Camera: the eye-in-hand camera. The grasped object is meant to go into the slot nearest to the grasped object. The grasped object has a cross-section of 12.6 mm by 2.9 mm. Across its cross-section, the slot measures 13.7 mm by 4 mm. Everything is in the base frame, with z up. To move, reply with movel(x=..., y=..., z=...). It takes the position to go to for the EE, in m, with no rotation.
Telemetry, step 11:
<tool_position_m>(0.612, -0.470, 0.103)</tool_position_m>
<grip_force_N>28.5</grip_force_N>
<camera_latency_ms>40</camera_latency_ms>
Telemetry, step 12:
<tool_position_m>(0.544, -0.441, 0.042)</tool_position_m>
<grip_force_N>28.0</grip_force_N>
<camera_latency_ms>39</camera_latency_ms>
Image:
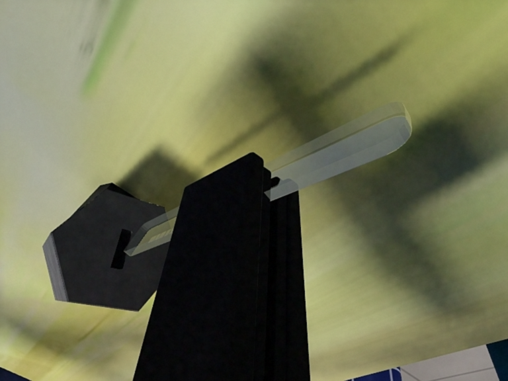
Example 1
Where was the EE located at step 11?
(0.612, -0.470, 0.103)
